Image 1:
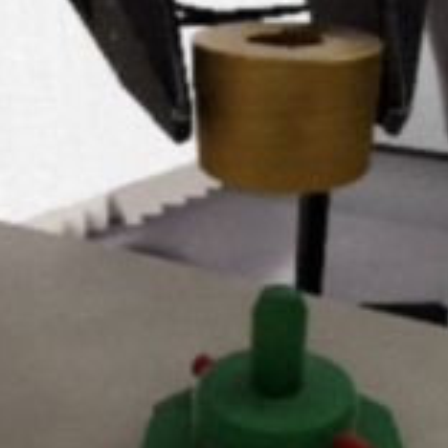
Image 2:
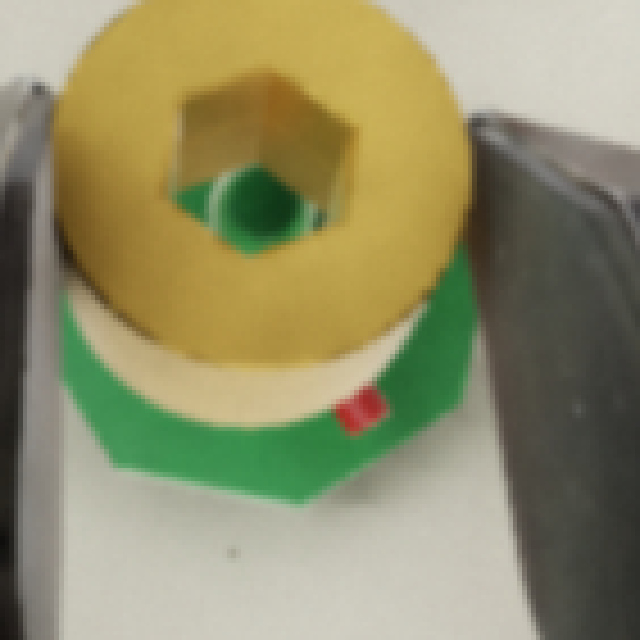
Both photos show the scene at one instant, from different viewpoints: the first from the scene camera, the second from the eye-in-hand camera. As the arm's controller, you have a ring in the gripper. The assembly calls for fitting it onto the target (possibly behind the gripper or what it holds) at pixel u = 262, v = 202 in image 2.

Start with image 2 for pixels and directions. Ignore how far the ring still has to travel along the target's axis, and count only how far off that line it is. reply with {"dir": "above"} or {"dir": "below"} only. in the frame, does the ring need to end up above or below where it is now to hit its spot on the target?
{"dir": "above"}

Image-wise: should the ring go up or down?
Up

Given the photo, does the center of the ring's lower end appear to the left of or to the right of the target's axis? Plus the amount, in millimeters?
left, 1.6 mm

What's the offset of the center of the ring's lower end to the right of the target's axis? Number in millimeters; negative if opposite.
-1.6

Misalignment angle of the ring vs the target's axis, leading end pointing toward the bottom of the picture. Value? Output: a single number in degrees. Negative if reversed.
7

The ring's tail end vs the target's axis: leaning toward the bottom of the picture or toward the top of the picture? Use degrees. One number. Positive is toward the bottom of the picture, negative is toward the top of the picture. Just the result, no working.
-7

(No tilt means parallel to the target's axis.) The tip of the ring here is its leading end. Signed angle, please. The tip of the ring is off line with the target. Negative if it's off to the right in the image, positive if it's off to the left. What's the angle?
3°
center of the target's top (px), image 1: (280, 291)
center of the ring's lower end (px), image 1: (283, 160)
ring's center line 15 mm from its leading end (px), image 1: (286, 53)
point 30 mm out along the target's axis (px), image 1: (290, 82)
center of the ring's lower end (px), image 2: (245, 246)
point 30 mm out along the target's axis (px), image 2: (268, 101)
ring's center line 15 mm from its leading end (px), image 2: (258, 170)
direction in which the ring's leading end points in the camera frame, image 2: [0.03, 0.36, 0.93]
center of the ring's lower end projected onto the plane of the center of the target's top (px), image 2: (244, 288)
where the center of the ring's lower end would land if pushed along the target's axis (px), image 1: (278, 272)

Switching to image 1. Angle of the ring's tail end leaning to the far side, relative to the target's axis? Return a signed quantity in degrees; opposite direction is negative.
-7
